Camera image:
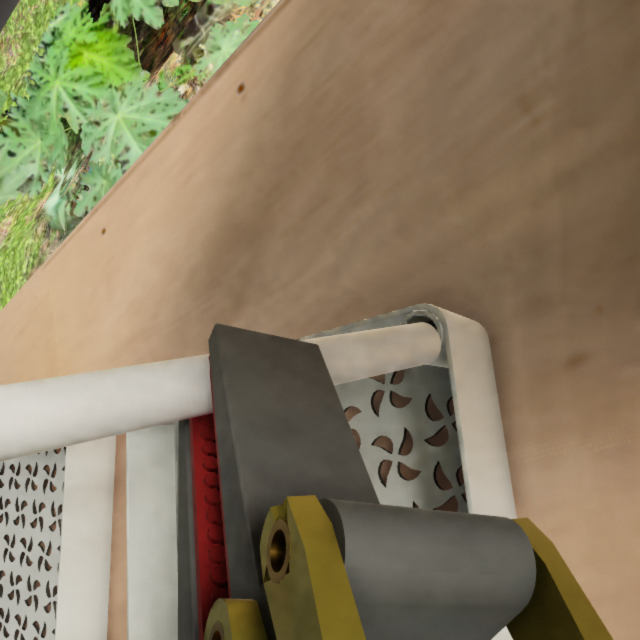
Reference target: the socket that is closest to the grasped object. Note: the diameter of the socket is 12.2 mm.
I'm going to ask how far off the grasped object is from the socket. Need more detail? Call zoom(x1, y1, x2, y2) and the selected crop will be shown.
zoom(330, 290, 500, 460)
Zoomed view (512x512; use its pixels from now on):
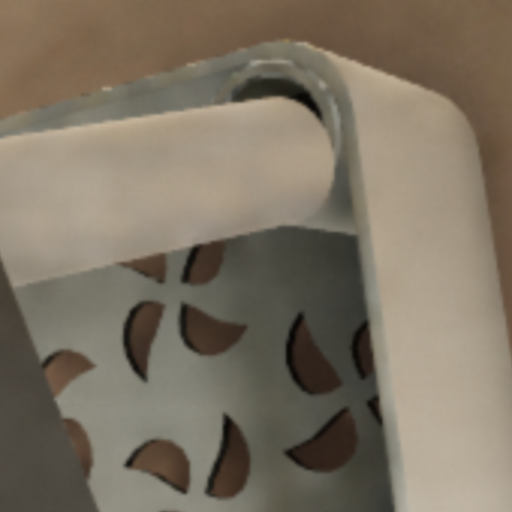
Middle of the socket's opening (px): x=266, y=138
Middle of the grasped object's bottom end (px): x=283, y=159
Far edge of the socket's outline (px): x=215, y=128
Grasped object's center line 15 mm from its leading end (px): x=184, y=178
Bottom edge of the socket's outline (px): x=254, y=200
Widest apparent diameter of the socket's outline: 126 px
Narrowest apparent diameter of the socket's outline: 105 px
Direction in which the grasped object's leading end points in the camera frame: [0.72, -0.09, 0.69]
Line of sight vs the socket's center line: 33°
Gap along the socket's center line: 2.2 mm
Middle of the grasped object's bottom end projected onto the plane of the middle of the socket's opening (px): x=295, y=162
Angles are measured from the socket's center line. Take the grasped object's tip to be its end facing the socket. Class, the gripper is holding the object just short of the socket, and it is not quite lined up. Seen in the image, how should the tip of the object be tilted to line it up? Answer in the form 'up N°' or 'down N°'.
down 13°
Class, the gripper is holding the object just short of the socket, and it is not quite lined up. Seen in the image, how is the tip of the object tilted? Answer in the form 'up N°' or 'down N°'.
up 13°
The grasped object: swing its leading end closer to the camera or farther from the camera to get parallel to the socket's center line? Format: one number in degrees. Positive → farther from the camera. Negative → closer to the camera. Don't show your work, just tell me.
2
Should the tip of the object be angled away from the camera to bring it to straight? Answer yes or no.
yes
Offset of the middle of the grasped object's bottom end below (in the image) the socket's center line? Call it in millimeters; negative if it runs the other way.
1.7
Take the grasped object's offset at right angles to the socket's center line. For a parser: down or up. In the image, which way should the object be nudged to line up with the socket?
up
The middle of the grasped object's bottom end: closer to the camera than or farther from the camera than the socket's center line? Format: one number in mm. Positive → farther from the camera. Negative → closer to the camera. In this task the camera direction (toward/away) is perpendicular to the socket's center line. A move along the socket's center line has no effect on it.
-3.8
